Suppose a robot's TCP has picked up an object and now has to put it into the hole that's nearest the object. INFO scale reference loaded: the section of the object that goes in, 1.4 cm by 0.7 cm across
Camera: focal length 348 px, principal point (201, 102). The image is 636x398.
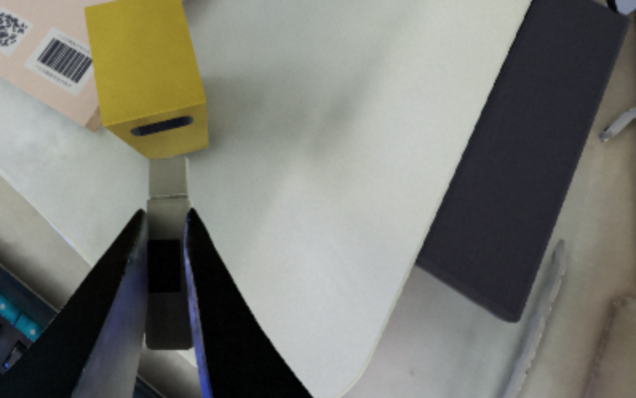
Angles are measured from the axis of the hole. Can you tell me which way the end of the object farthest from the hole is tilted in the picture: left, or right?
Left
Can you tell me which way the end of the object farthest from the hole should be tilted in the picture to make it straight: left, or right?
Right
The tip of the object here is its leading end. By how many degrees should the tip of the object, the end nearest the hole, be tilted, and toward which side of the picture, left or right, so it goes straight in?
11° to the left
